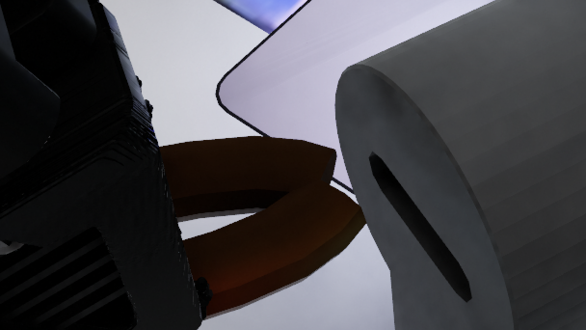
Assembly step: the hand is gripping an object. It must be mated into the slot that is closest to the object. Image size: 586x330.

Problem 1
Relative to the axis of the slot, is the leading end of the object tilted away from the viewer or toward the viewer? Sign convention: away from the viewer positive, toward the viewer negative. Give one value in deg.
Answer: -1.0
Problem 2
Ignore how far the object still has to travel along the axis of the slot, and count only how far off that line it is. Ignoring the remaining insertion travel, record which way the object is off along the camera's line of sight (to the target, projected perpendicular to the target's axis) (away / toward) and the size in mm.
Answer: Toward, 12.7 mm
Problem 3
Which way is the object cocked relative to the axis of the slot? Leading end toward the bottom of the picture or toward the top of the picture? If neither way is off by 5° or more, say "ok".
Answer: down
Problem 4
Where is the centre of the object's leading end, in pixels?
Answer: (351, 188)
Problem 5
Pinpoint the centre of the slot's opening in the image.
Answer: (418, 225)
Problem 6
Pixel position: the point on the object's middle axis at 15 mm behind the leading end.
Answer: (272, 208)
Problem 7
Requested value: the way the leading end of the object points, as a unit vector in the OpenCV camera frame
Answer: [0.94, -0.23, 0.24]
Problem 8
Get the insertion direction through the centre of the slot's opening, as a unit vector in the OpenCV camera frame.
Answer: [0.87, -0.42, 0.27]
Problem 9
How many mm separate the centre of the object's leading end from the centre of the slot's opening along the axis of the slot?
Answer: 12.4 mm
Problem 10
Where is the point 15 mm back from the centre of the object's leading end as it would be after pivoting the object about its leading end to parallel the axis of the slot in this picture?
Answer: (278, 224)
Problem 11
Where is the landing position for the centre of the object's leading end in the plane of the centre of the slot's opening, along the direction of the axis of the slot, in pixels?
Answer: (410, 160)
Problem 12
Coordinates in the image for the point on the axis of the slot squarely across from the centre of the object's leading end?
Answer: (362, 253)
